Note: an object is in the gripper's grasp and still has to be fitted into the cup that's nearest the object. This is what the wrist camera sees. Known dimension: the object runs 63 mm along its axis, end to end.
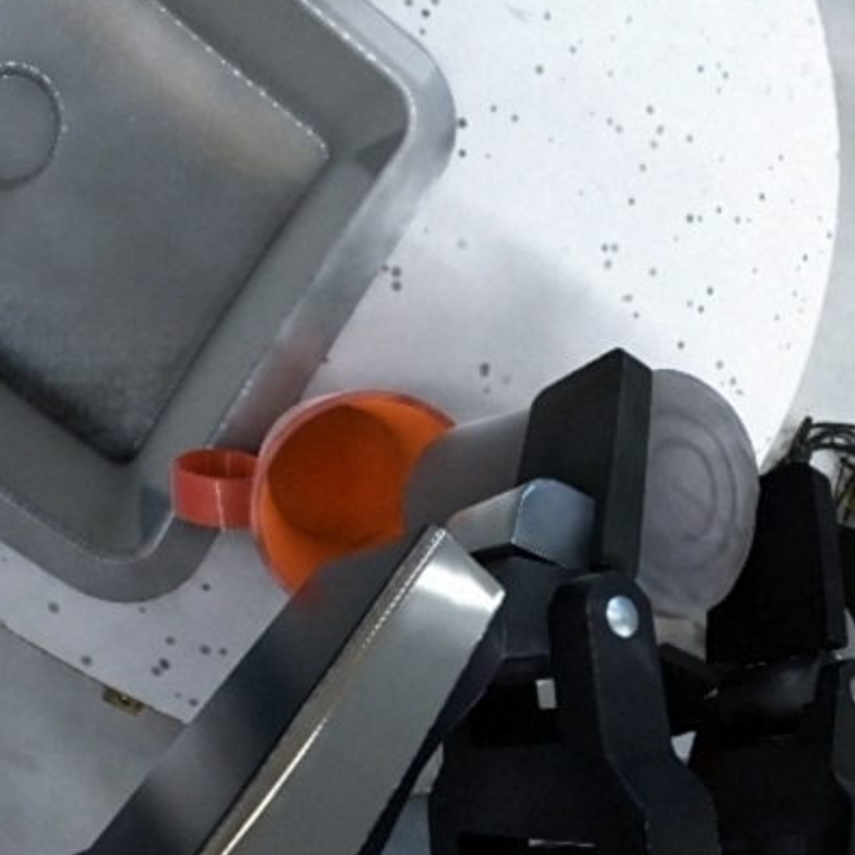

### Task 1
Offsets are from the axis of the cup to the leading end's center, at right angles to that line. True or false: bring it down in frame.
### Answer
True

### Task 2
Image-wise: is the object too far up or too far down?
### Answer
Too far up

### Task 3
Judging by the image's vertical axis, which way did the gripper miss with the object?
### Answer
Up

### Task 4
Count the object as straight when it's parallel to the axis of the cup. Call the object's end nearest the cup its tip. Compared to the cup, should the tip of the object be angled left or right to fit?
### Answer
Right.

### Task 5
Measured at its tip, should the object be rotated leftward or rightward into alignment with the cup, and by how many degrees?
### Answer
Rightward, 10°

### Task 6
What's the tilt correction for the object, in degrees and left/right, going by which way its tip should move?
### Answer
10° right

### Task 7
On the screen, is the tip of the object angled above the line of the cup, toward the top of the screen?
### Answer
No

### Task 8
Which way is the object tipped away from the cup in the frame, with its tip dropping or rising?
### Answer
dropping

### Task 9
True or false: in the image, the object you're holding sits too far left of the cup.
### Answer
False

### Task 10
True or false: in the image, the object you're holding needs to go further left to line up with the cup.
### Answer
True
